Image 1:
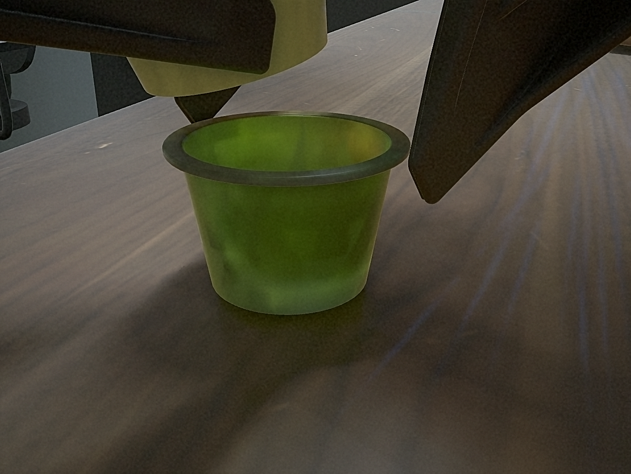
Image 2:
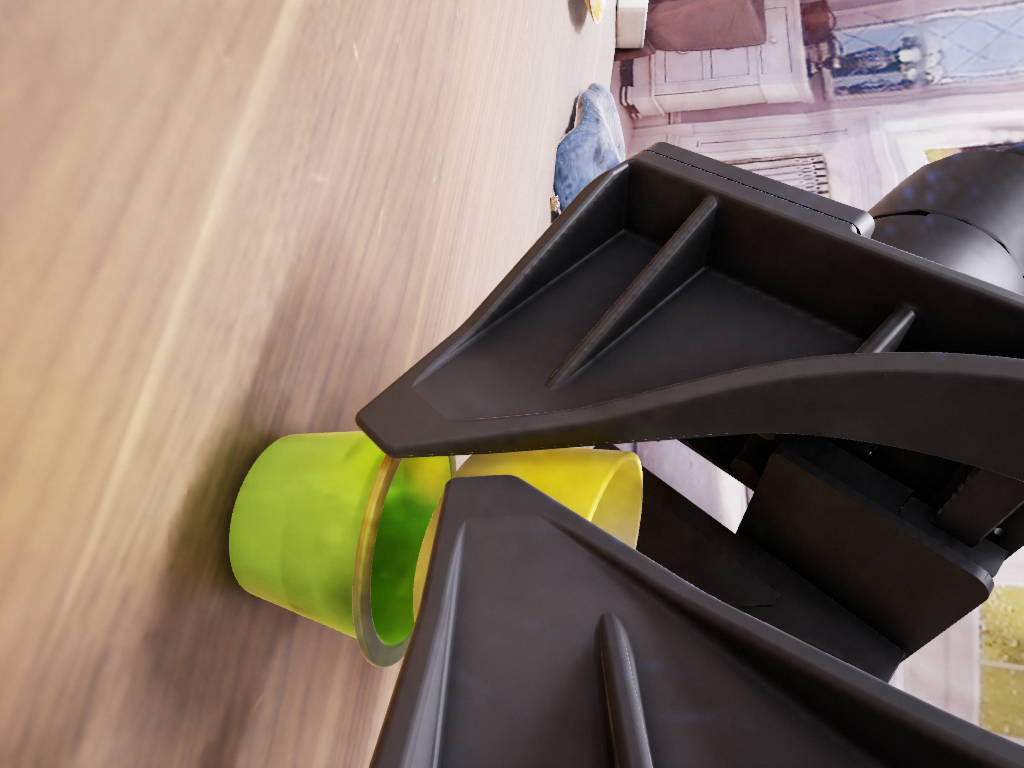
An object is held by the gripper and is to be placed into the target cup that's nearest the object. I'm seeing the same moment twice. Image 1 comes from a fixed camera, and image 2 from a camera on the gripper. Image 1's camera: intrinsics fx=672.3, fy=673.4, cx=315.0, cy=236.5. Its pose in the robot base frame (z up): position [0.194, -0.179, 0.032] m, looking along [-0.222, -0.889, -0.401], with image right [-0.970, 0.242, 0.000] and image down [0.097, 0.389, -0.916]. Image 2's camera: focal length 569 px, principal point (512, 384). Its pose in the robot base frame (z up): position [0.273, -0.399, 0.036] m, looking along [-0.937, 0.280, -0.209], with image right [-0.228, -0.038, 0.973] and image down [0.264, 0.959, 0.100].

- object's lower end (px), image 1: (236, 62)
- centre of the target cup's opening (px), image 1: (287, 138)
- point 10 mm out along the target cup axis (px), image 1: (286, 94)
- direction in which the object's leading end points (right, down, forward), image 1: [0.22, 0.86, 0.47]
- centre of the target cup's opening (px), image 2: (418, 535)
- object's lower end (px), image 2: (473, 542)
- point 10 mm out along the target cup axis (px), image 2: (459, 541)
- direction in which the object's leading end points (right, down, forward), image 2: [-0.89, -0.19, 0.42]
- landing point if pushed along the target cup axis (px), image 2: (400, 530)
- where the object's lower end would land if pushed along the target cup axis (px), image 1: (239, 133)
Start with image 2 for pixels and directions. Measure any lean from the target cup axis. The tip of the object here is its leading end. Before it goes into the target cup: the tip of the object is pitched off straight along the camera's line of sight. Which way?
Away from the lens
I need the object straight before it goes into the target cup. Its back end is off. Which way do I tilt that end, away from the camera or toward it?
Away from the camera.
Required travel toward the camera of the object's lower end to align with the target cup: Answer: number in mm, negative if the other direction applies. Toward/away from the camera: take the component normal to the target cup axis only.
-12.2
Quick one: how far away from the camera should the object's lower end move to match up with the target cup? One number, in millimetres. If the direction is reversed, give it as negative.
+12.2
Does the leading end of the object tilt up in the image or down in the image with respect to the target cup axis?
up
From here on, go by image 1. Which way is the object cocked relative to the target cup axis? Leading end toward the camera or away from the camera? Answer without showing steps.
away
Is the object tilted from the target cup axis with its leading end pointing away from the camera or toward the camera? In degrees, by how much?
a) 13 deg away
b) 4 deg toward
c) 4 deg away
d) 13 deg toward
c
